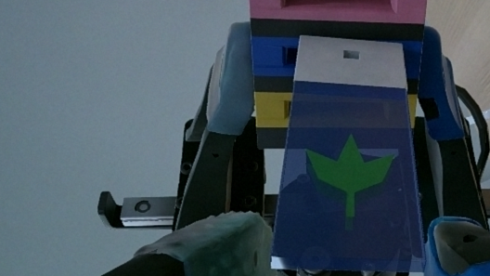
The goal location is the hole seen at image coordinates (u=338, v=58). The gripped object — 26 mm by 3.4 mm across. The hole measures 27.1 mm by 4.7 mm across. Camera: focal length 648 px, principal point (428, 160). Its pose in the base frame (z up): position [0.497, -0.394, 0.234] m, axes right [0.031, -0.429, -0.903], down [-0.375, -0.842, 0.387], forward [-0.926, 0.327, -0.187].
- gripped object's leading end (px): (351, 44)
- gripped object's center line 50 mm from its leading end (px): (350, 167)
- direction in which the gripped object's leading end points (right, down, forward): [-0.09, -0.62, 0.78]
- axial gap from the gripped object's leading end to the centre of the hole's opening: 1 mm
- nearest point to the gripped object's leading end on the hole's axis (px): (338, 60)
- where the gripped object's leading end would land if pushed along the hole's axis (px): (351, 42)
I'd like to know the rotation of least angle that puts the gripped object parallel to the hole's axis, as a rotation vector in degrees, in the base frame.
[3, 2, 2]
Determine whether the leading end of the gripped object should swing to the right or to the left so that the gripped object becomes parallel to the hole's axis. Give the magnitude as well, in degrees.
left, 3°
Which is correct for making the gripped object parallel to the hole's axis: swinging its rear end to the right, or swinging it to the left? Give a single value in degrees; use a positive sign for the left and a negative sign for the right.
-3
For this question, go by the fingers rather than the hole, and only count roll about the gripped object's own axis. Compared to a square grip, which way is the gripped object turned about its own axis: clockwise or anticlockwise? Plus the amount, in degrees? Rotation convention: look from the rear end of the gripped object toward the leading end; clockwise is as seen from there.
clockwise, 7°
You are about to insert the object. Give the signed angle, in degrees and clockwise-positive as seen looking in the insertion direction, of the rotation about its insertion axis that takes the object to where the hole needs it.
-2°
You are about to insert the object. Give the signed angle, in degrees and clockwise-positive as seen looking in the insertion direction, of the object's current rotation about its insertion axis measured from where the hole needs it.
+2°
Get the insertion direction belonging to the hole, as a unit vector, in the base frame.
[-0.53, 0.81, -0.25]
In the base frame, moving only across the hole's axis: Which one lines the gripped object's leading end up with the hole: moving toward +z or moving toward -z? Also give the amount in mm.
+z, 4 mm
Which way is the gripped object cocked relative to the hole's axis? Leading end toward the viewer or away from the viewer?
toward
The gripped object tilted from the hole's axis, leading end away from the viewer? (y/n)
no
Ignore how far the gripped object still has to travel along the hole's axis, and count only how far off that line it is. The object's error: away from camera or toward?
Toward the camera.
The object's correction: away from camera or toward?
Away from the camera.
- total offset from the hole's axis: 6 mm
